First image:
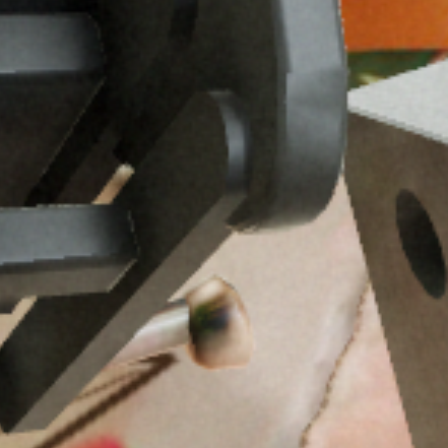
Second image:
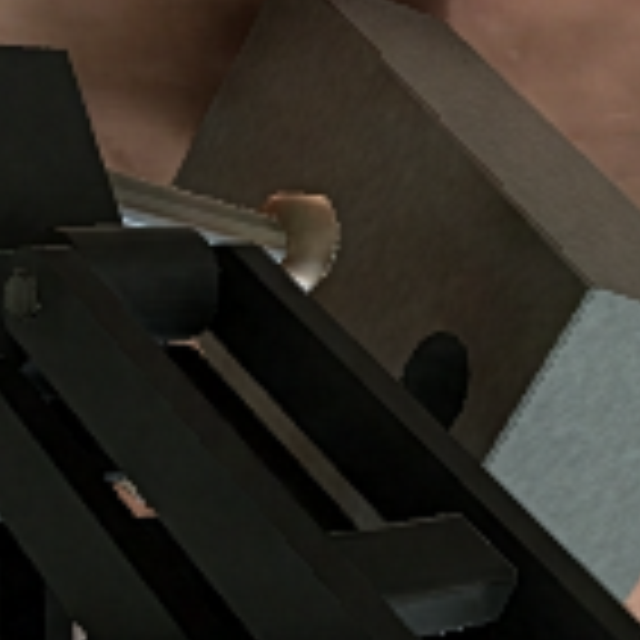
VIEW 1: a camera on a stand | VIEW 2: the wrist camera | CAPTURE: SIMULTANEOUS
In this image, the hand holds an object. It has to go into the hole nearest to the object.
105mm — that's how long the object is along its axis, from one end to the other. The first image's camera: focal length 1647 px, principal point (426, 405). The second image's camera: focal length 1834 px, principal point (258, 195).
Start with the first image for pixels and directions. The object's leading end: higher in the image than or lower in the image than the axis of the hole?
Lower

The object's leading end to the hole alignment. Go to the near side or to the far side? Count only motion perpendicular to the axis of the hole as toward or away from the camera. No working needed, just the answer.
Near side

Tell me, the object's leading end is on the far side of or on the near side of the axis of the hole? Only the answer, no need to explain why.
Far side

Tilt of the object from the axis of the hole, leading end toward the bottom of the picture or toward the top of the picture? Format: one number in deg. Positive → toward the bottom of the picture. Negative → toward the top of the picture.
+2

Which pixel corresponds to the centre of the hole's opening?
(420, 244)

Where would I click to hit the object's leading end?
(240, 316)

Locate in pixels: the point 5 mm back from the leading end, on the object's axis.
(191, 332)

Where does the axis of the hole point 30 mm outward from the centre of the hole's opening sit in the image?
(114, 353)

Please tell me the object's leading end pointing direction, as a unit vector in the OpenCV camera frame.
[0.90, -0.31, 0.32]

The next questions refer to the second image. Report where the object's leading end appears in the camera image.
(314, 248)

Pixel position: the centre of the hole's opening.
(432, 387)

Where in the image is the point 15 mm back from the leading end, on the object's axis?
(170, 207)

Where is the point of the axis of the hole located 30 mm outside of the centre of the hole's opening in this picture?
(152, 307)

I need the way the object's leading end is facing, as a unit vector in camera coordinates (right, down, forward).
[0.83, 0.25, 0.51]

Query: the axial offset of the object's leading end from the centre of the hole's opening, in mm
16.4 mm

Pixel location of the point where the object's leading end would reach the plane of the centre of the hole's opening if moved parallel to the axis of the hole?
(460, 295)

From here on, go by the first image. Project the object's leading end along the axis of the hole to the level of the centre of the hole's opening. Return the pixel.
(396, 261)
